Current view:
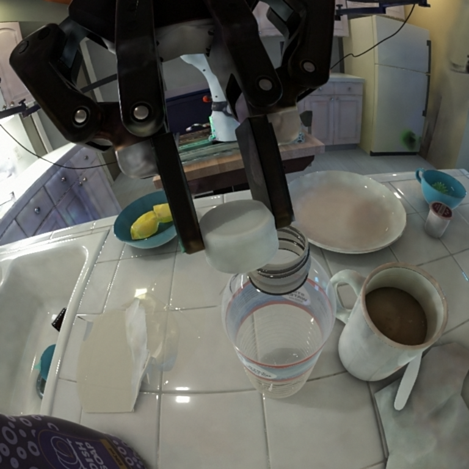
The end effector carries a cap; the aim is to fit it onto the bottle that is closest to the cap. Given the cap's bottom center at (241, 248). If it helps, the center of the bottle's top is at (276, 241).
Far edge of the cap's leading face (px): (241, 227)
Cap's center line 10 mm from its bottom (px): (236, 224)
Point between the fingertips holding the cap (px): (236, 233)
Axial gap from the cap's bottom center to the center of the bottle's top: 4.9 mm
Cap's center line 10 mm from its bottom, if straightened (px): (237, 226)
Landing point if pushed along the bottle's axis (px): (243, 257)

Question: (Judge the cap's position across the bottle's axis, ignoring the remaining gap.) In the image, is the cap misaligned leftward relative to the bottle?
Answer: Yes

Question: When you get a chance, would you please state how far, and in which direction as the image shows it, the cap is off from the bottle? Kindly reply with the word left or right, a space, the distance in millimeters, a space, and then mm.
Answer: left 13.0 mm

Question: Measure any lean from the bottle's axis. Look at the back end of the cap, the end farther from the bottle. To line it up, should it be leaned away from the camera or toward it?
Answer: Toward it

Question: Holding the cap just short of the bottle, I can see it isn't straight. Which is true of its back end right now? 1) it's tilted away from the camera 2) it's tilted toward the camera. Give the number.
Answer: 1

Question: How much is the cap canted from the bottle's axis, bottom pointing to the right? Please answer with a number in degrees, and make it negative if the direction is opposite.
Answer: 2

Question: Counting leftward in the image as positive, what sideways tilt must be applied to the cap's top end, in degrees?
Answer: -2°

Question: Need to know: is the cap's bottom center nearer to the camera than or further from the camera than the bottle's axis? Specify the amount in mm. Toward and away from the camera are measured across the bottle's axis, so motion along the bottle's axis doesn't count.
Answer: 6.1 mm nearer

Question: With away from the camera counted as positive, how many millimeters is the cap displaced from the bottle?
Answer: -6.1 mm
